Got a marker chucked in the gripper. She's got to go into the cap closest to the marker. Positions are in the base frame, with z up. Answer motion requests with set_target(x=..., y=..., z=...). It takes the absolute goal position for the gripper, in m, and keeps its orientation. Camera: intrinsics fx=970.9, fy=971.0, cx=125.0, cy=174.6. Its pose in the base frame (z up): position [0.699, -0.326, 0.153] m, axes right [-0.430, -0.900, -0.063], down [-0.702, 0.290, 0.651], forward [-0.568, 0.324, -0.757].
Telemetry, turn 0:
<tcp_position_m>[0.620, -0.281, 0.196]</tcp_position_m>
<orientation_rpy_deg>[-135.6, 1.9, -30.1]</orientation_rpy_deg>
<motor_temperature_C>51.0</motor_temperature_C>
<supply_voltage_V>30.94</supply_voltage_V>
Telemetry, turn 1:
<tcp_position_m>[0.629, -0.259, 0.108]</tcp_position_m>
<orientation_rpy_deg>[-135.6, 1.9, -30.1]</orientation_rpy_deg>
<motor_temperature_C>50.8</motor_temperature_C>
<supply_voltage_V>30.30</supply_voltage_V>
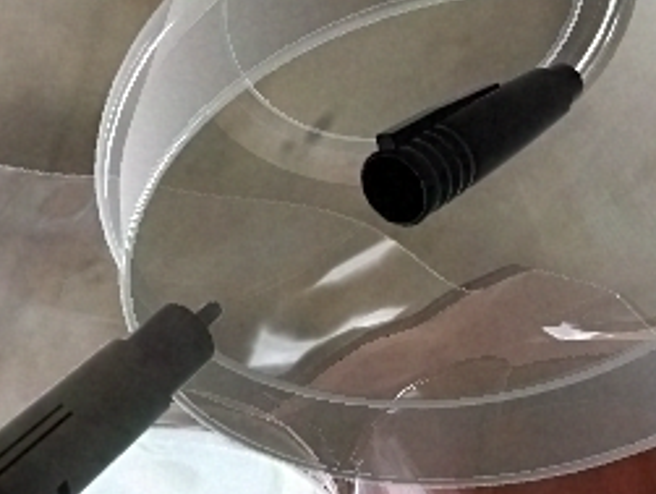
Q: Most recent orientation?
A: [-135.6, 1.9, -30.1]
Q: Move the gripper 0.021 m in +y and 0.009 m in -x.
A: set_target(x=0.620, y=-0.238, z=0.108)
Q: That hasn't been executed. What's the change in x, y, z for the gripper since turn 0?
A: [0.009, 0.022, -0.088]
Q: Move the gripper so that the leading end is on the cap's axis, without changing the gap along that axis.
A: set_target(x=0.631, y=-0.261, z=0.109)
